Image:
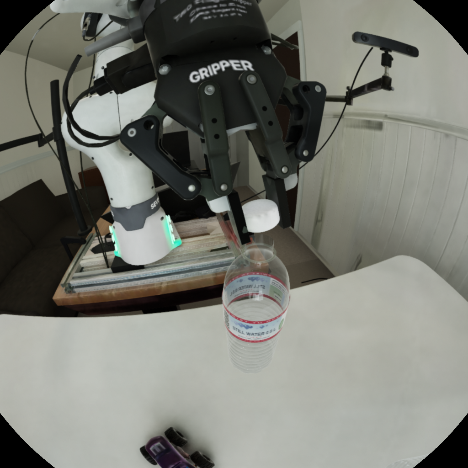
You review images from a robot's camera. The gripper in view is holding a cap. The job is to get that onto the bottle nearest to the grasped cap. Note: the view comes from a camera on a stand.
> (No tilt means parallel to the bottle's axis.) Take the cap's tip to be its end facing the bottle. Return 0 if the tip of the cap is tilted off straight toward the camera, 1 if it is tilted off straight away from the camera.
1
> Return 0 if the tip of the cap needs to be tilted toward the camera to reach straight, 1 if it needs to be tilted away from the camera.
0
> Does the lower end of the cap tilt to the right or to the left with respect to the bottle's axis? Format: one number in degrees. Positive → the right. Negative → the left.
+11
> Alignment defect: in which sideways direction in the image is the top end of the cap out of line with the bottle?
Left
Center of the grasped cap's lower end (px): [260, 221]
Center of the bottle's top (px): [259, 241]
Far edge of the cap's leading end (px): [260, 211]
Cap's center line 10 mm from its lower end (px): [257, 209]
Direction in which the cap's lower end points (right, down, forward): [0.24, 0.80, 0.55]
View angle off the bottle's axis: 58 degrees
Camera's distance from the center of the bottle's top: 15.6 cm
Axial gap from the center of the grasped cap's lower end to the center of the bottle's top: 17.1 mm
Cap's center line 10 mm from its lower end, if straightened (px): [260, 208]
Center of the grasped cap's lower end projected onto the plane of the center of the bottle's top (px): [259, 241]
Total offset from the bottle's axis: 0.5 mm
